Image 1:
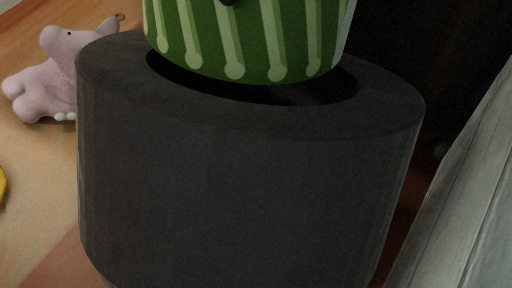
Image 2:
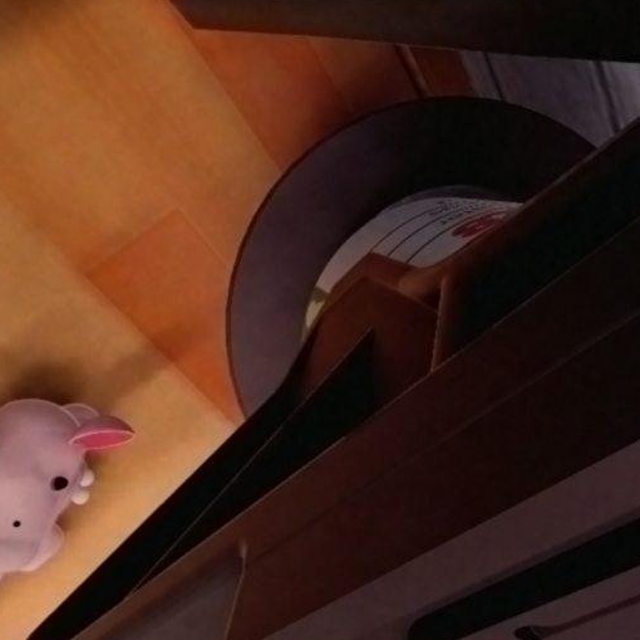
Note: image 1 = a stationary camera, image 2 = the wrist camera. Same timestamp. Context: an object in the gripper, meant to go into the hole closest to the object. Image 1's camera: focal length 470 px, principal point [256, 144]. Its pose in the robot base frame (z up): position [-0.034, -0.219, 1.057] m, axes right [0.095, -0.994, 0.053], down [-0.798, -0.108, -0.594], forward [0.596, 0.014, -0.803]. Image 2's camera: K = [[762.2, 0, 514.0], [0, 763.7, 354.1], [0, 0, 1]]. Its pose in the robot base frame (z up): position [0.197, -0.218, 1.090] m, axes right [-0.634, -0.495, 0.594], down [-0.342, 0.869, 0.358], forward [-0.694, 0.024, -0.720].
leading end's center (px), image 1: [244, 31]
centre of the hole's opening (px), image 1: [254, 66]
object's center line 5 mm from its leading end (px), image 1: [246, 17]
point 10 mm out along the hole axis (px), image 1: [258, 36]
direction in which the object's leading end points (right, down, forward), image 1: [-0.13, 0.77, 0.63]
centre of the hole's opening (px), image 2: [468, 332]
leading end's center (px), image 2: [447, 344]
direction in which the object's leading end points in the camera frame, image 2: [-0.45, -0.21, 0.87]
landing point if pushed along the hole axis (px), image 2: [440, 340]
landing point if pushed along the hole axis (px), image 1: [241, 60]
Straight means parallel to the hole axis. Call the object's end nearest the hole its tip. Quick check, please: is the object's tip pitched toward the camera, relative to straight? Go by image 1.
No
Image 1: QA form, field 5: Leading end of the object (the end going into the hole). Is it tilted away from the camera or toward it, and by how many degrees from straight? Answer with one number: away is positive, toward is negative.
14°
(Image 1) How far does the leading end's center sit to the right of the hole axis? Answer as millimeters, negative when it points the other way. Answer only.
-5
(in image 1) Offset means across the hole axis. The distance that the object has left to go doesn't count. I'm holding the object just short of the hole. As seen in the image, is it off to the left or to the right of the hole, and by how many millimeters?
To the left, 5 mm
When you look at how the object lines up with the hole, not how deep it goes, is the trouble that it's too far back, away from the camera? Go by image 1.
Yes
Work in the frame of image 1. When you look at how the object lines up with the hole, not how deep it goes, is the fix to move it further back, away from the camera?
No
